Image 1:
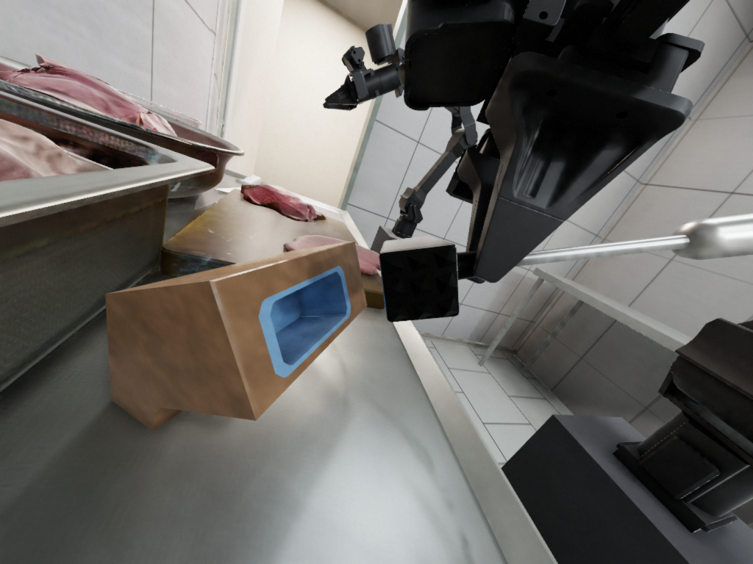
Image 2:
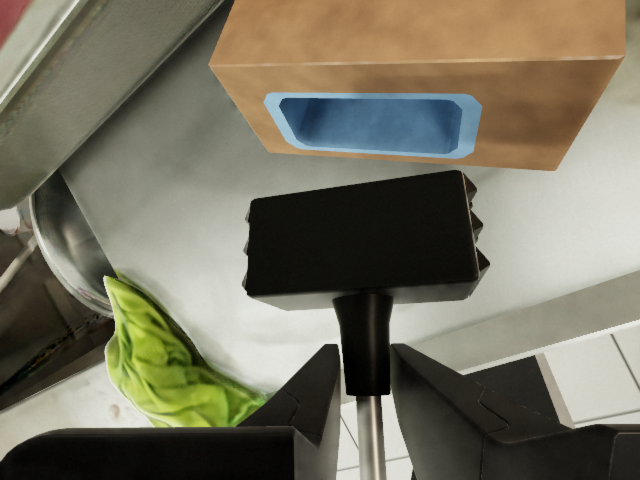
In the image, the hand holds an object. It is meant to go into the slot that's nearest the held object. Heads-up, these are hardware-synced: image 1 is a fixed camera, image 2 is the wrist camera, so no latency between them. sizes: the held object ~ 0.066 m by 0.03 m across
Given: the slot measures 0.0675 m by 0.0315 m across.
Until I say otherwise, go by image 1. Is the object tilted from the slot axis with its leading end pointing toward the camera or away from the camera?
Toward
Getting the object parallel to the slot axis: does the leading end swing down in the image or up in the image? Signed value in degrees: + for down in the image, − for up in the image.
-1
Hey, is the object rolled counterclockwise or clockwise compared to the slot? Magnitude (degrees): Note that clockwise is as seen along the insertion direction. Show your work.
Across its leading end, its midline runs from x=381, y=245 to x=387, y=301
Matched to the slot, that would run from x=381, y=245 to x=387, y=301
So it's rolled about 0°
Answer: 0 degrees
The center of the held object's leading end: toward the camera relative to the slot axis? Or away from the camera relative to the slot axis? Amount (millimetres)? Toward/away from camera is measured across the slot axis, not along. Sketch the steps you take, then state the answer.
Image 1: leading end at x=384, y=274, slot at x=318, y=310
Image 2: leading end at x=357, y=203, slot at x=367, y=126
Let g be the gap along the axis, d the offset away from image 1's camera, and s the offset downward in image 1
s ≈ -16.5 mm
In image 1 it looks 33.9 mm out along the axis: 0.83 g + 0.55 d + 0.04 s = 33.9
In image 2 it looks 2.5 mm across the axis (right is positive): 1.0 d + 0.02 s = 2.5
Solving: g = 39.8 mm, d = 2.8 mm
Answer: Away, 2.8 mm
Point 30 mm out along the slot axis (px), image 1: x=367, y=307
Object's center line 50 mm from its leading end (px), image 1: x=483, y=263
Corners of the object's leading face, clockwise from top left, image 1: x=382, y=241, x=388, y=286, x=386, y=324, x=377, y=253
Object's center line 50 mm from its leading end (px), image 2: x=367, y=374
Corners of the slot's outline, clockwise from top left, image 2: x=274, y=97, x=463, y=99, x=456, y=154, x=300, y=145
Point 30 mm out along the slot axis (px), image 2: x=350, y=196
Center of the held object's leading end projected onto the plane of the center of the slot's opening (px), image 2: x=381, y=100
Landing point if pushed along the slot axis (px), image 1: x=318, y=280
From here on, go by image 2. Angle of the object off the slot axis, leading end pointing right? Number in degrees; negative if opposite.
-15
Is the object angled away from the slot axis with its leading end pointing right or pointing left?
Left
